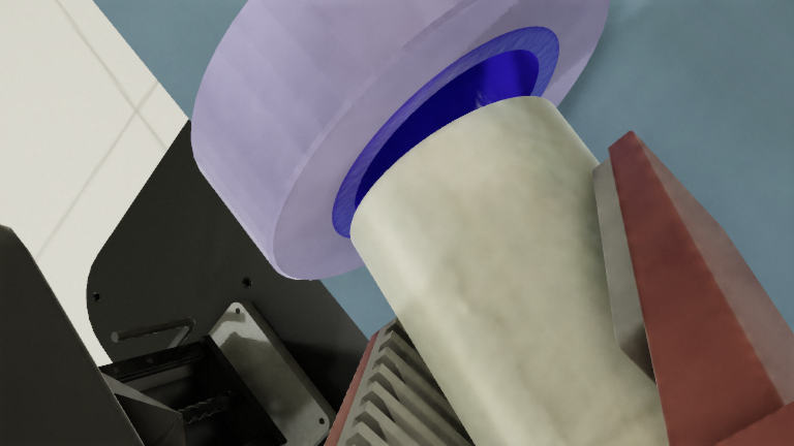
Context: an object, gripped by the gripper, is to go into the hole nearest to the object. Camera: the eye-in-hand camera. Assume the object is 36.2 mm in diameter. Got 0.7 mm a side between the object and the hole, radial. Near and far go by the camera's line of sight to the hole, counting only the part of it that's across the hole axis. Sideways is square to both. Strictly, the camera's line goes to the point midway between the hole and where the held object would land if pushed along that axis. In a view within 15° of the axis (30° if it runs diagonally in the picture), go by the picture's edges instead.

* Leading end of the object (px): x=453, y=178
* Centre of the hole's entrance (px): x=449, y=141
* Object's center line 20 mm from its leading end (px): x=528, y=286
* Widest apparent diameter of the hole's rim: 238 px
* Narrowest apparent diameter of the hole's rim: 80 px
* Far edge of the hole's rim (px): x=470, y=167
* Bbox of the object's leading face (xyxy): [348, 93, 555, 250]
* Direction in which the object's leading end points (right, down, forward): [-0.50, -0.79, 0.36]
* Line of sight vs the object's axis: 68.8°
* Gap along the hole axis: 6.9 mm
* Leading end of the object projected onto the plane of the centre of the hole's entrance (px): x=425, y=146
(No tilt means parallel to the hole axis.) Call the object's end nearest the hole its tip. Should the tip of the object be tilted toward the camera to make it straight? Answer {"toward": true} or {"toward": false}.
{"toward": true}
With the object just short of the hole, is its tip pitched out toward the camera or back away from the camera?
Back away from the camera
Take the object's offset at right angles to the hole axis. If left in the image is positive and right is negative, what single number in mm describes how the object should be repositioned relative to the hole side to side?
-3.3 mm
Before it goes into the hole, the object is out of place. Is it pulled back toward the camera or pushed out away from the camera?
Pulled back
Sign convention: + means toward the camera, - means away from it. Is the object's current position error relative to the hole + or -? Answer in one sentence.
The error is +.
